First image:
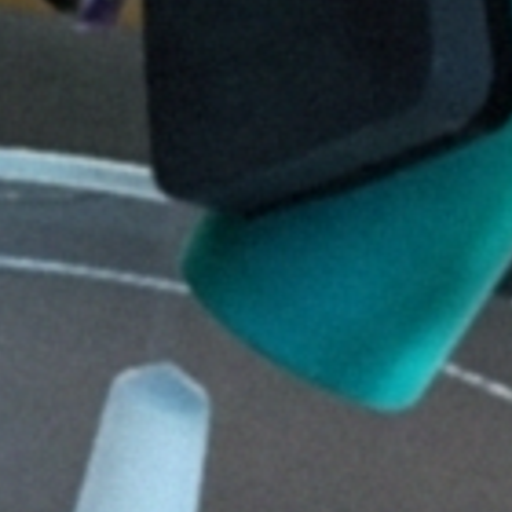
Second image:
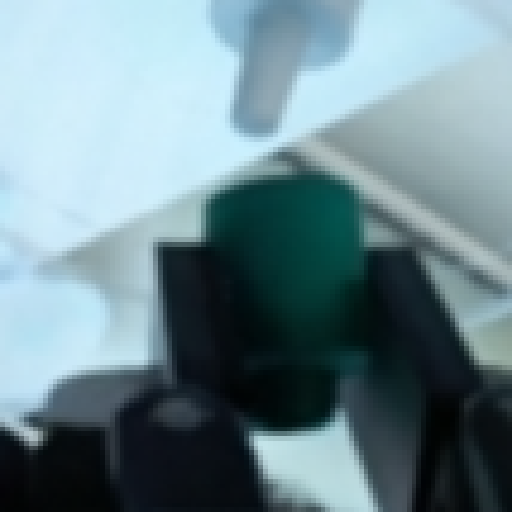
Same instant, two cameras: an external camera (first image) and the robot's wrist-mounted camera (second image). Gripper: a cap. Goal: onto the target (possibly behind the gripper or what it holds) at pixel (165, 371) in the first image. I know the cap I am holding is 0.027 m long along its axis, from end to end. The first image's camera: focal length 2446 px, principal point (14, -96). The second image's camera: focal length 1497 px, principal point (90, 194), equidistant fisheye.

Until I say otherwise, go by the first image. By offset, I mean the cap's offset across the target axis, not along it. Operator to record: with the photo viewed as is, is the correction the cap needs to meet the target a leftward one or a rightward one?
Leftward
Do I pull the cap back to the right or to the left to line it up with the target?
left
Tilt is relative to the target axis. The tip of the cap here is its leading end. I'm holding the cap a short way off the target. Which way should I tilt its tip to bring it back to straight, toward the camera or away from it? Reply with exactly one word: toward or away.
away
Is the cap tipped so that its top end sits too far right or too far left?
right
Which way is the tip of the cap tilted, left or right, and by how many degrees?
Left, 18 degrees
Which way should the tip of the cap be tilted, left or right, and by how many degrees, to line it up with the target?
Right, 18 degrees
